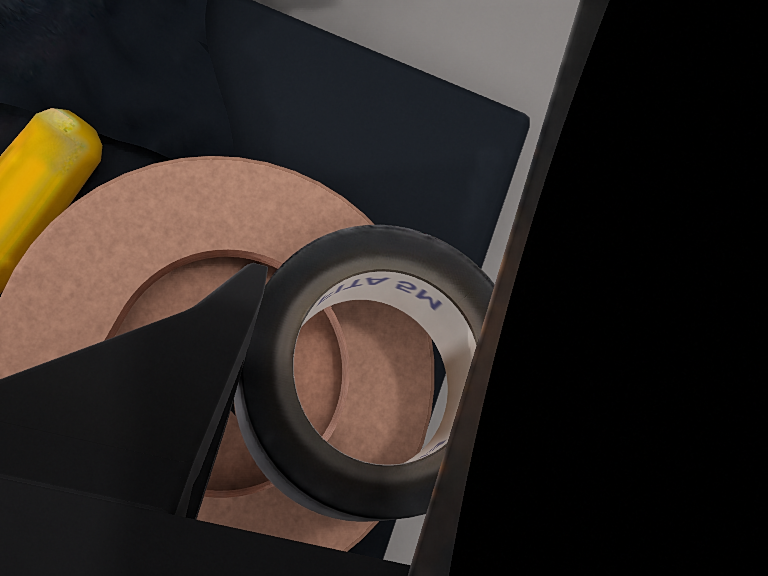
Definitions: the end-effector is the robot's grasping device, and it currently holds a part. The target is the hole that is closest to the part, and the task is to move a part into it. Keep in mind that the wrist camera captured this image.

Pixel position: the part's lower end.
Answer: [356, 385]
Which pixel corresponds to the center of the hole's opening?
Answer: [219, 372]
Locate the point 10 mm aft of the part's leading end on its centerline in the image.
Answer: [367, 376]
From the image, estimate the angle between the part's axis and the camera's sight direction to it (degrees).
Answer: 14.1
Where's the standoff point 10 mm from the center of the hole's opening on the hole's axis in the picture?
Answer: [219, 372]
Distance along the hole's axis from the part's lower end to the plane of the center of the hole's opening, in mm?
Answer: Can't tell exactly when looking along the axis: probably 15 to 33 mm. A look from the side would help.
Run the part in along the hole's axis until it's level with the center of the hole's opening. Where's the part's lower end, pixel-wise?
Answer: [341, 384]
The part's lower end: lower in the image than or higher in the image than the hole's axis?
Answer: Lower
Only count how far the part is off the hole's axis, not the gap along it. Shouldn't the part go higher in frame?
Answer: Yes
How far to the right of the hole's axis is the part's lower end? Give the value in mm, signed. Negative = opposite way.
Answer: 24.9
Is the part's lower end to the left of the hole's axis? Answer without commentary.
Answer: No
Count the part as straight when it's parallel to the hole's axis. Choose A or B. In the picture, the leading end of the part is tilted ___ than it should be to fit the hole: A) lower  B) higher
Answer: A
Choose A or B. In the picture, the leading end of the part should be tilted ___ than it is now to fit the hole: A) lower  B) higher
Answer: B
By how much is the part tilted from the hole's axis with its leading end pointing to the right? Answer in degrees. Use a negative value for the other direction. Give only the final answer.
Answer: -2.0
